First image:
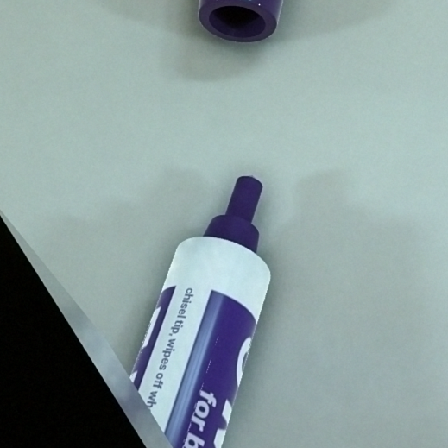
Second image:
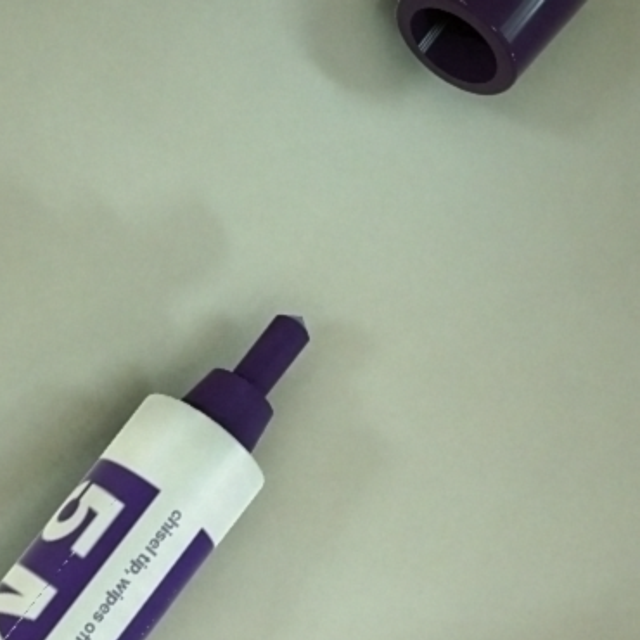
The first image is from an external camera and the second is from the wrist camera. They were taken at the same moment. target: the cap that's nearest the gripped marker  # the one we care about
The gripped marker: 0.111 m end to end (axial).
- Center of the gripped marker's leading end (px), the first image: [252, 175]
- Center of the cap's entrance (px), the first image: [237, 22]
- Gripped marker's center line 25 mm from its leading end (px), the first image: [213, 292]
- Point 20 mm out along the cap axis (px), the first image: [222, 111]
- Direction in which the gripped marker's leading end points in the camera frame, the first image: [0.29, -0.78, 0.56]
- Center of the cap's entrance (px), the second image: [452, 46]
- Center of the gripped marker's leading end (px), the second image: [302, 316]
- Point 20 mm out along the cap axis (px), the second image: [337, 197]
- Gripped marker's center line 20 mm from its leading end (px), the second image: [201, 446]
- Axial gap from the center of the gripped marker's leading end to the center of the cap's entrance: 31 mm
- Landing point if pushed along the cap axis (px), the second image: [473, 93]
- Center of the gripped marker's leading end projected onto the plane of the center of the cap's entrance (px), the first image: [274, 30]
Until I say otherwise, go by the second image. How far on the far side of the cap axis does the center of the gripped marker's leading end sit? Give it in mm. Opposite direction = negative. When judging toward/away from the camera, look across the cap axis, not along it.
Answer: +6
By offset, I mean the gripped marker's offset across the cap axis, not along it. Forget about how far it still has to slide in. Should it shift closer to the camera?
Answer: Yes
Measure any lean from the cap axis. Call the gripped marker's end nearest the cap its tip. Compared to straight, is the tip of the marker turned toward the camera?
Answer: No
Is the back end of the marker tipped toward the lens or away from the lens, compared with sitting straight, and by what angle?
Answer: Toward the lens, 13°
